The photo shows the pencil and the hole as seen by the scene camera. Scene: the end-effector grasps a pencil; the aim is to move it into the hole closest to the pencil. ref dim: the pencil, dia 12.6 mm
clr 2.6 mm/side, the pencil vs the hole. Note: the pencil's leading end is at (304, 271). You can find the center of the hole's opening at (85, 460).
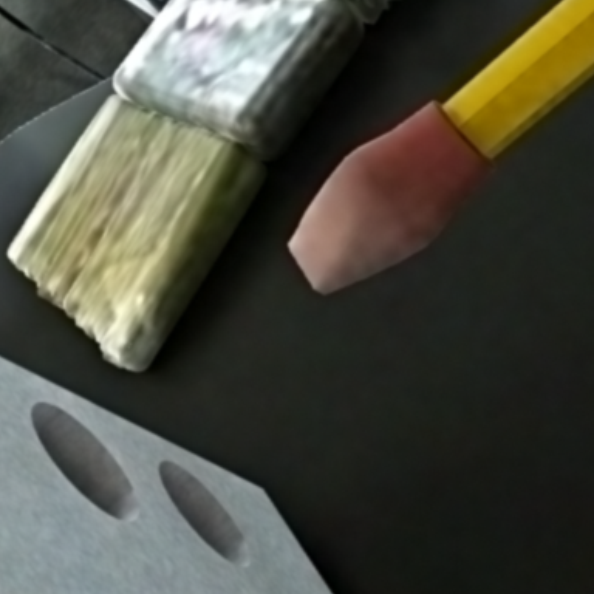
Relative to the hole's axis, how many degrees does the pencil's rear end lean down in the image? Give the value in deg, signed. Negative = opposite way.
+1

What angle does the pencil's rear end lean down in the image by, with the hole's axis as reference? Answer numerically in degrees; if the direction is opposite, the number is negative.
+1

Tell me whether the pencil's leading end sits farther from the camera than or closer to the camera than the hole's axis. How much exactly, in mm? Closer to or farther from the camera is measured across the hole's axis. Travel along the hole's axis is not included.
2 mm farther

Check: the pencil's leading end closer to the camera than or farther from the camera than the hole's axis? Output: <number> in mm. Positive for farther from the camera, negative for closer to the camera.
+2

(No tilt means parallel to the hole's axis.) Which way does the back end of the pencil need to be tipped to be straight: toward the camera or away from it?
The back end needs to be tipped away from the camera.

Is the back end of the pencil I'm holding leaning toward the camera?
Yes.
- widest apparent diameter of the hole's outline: 153 px
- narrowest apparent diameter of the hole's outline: 49 px
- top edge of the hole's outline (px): (35, 403)
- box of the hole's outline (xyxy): [30, 402, 138, 521]
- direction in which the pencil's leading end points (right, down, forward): [-0.64, 0.60, 0.47]
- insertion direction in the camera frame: [-0.69, 0.65, 0.33]
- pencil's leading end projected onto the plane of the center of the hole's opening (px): (91, 458)
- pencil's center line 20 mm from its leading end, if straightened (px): (452, 140)
